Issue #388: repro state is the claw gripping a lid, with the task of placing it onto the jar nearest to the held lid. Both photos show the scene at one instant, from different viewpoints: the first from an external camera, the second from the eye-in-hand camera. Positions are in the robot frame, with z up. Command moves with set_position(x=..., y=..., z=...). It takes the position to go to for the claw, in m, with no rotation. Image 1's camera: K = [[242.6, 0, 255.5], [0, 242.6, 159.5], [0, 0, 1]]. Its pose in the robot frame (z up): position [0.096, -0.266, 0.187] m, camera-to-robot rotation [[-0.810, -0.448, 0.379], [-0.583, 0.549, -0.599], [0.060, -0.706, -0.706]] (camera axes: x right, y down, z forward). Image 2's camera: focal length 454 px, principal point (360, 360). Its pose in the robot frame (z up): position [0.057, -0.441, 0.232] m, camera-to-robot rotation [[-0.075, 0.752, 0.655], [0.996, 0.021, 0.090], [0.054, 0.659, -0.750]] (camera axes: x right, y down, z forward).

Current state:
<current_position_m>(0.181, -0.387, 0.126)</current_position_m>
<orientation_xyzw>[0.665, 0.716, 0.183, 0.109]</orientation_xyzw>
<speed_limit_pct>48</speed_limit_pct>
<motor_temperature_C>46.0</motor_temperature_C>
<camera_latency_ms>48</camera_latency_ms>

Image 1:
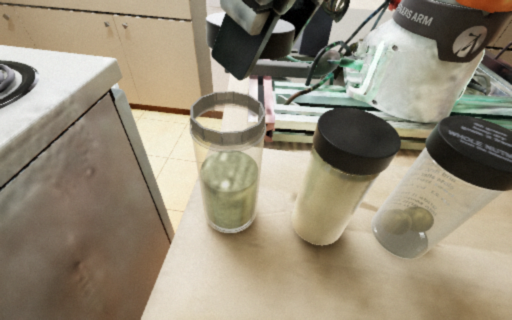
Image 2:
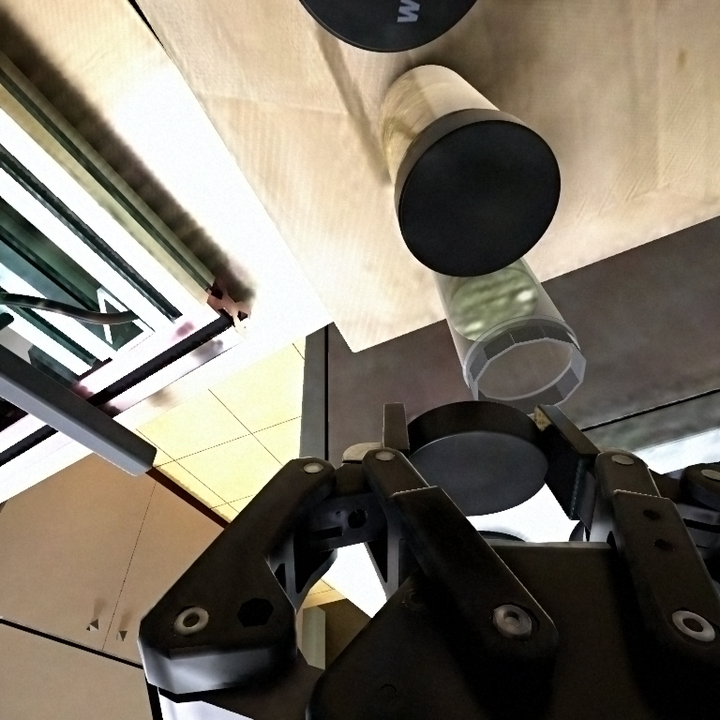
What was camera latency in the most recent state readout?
48 ms
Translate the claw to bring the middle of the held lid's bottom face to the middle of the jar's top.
set_position(x=0.173, y=-0.357, z=0.099)
